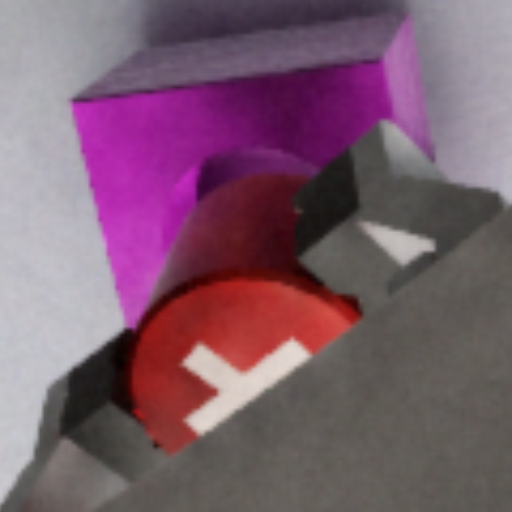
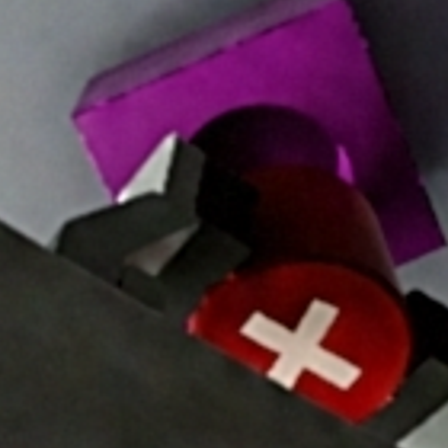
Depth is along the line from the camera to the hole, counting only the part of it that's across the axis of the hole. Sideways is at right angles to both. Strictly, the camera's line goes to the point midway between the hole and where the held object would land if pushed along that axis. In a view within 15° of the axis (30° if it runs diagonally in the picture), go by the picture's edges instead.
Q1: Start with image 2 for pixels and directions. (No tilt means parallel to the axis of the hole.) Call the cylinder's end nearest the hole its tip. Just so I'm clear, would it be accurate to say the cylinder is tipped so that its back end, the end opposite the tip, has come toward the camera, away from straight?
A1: No
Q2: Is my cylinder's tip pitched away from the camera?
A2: No.
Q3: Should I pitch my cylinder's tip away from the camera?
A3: Yes.
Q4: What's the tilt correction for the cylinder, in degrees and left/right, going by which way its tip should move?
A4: 2° left
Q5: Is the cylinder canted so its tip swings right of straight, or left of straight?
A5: Right
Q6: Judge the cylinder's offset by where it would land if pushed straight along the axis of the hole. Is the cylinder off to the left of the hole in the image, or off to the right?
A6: It's off to the right.
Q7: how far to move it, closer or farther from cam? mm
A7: closer, 6 mm
